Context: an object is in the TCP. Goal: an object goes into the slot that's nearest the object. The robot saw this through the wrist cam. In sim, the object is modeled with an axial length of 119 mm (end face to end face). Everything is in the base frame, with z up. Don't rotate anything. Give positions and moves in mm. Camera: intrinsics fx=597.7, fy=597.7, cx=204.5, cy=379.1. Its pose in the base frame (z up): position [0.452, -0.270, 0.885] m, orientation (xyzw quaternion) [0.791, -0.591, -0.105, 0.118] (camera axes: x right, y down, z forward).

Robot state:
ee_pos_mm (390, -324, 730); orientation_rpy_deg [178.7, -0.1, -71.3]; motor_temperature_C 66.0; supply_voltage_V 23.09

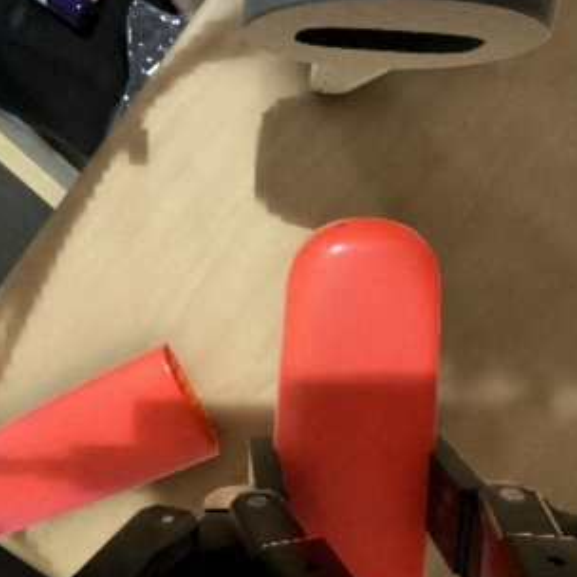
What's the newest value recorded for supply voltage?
23.09 V
